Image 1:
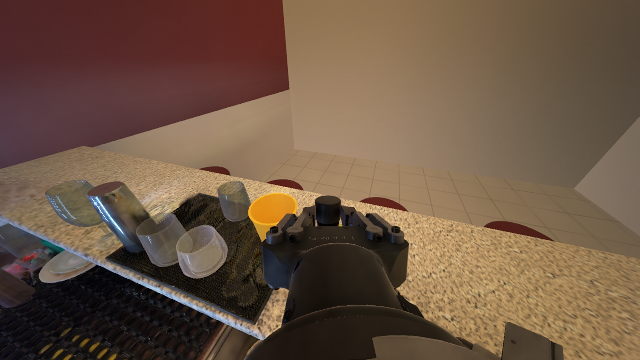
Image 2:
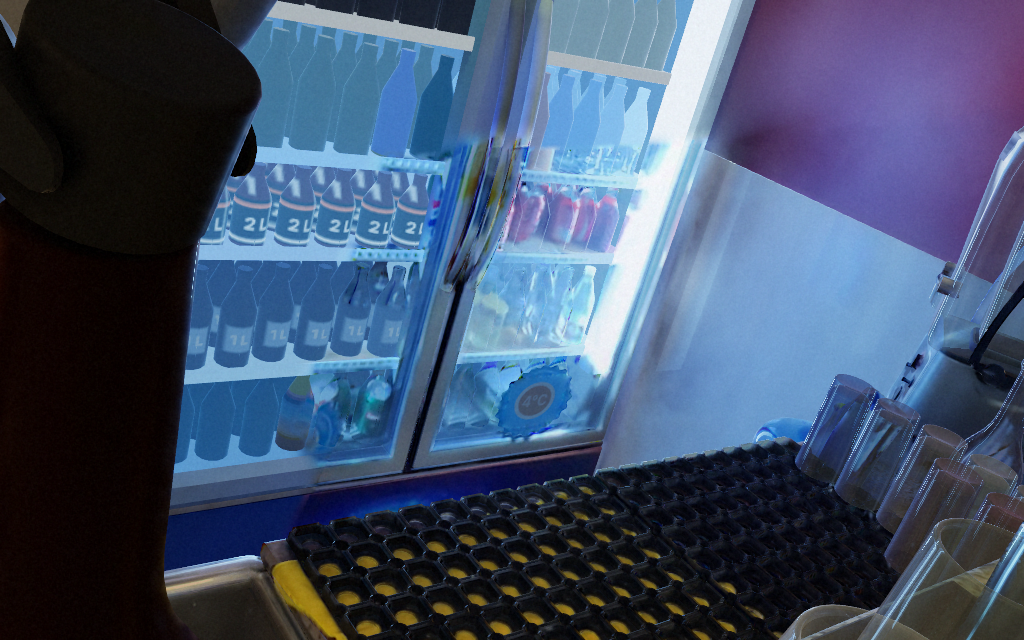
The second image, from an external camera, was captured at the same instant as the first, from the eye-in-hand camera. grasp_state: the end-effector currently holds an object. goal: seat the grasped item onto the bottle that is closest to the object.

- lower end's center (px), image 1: [327, 217]
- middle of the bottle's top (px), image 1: [327, 220]
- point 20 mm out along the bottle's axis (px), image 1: [328, 208]
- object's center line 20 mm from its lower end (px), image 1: [327, 202]
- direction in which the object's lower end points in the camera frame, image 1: [0.00, 0.96, 0.26]
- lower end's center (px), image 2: [105, 185]
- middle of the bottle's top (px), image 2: [103, 217]
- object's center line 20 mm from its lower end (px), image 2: [144, 69]
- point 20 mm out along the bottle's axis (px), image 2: [115, 84]
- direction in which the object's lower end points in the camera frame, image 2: [-0.48, 0.72, 0.50]
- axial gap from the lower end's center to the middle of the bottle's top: 4.8 mm
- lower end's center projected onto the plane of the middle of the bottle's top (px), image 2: [103, 215]
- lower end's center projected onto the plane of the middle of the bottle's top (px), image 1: [327, 220]
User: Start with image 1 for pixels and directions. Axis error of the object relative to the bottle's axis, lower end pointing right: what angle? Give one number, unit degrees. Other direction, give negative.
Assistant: +1
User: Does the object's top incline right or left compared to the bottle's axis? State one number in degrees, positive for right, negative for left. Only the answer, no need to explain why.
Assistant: -1
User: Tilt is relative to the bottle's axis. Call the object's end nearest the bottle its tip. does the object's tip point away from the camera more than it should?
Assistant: no
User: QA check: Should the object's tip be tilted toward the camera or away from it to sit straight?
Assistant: The tip should be tilted 18° away from the camera.
